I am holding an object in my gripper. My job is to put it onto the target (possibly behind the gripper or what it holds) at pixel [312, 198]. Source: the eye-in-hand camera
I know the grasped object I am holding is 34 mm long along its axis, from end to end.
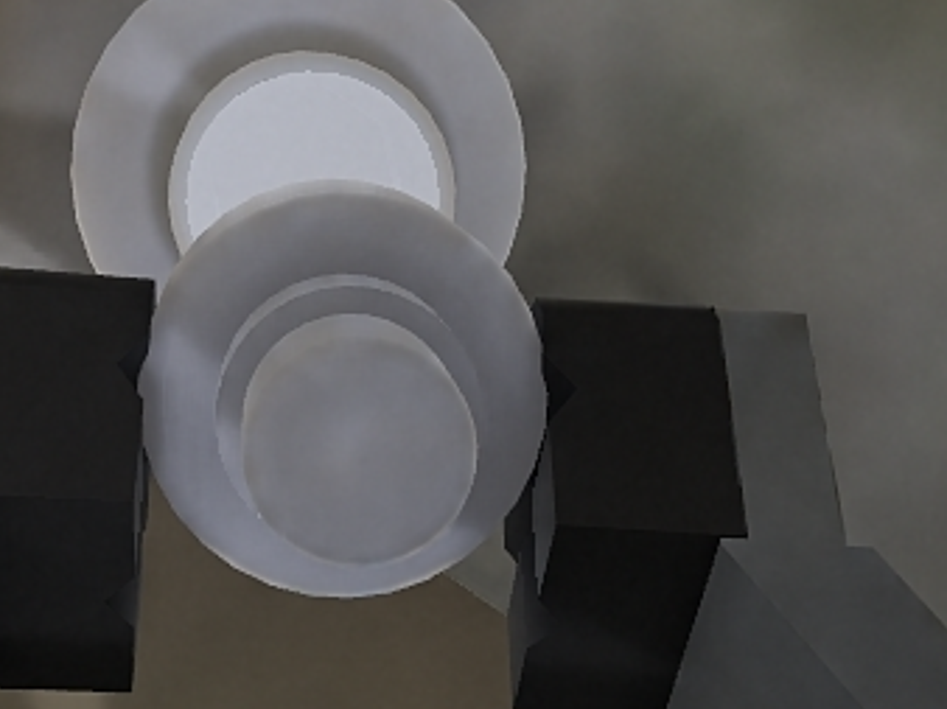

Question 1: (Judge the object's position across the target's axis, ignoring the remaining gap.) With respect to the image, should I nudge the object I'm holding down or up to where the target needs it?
up
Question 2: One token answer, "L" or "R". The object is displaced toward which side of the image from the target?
R
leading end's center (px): (332, 363)
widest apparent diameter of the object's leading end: 370 px
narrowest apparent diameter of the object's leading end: 363 px
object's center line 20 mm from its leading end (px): (347, 411)
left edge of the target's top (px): (175, 198)
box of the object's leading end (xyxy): [148, 179, 517, 545]
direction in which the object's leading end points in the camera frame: [0.01, -0.07, 1.00]
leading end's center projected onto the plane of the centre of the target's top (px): (331, 357)
